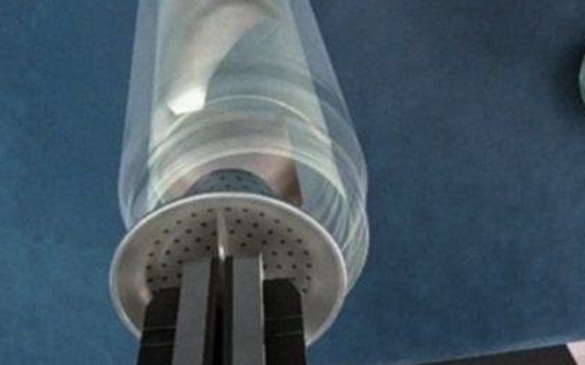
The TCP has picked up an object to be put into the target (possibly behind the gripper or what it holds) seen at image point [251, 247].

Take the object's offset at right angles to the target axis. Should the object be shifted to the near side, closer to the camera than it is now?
No
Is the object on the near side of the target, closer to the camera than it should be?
Yes
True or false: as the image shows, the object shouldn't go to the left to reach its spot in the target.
True
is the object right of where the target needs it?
no
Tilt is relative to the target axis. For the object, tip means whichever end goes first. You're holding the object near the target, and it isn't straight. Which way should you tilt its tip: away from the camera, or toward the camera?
away
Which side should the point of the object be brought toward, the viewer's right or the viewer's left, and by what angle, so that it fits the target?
The viewer's left, 4°
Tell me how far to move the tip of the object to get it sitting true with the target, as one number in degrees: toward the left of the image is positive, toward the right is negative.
4°
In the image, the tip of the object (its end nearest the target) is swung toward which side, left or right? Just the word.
right
